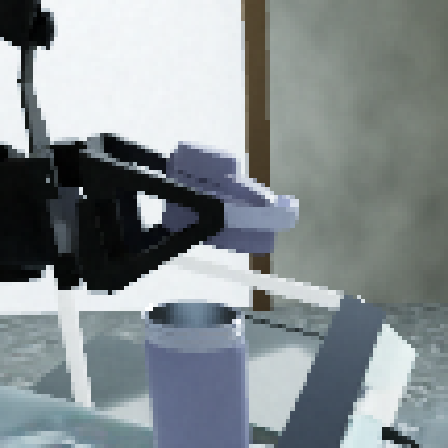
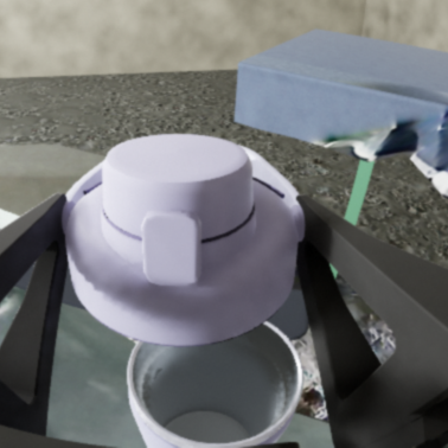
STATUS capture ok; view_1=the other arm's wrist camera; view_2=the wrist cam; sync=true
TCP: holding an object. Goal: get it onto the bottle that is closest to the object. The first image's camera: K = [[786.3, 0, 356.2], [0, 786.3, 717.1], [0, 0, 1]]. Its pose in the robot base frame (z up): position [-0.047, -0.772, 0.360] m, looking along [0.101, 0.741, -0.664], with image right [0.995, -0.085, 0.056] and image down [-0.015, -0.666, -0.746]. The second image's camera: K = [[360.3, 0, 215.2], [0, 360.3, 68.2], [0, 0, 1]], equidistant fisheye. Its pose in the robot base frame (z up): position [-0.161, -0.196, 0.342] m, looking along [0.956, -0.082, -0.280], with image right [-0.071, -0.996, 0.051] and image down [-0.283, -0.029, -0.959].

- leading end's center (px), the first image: (218, 237)
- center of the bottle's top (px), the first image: (193, 313)
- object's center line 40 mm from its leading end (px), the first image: (226, 162)
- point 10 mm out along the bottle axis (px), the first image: (191, 296)
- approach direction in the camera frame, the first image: [-0.06, 0.75, 0.66]
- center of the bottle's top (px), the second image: (216, 370)
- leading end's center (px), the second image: (182, 267)
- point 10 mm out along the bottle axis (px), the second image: (217, 359)
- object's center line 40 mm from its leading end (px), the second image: (180, 153)
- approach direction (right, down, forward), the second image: [-0.05, 0.96, 0.28]
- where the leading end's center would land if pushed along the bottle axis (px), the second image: (183, 332)
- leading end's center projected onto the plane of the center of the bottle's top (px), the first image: (222, 309)
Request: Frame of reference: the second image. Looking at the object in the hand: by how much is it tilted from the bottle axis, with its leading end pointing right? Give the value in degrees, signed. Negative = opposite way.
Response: 2
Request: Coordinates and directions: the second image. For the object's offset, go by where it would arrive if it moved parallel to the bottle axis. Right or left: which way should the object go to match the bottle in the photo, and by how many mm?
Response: Right, 12.9 mm
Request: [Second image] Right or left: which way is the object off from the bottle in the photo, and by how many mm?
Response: Left, 12.9 mm
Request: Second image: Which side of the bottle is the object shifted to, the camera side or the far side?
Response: The far side, 17.3 mm.
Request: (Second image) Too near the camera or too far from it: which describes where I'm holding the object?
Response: Too far from it.
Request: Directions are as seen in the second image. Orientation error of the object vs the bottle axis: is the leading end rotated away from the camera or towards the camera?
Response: towards
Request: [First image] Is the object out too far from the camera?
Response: Yes
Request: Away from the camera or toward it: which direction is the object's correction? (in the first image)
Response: Toward the camera.
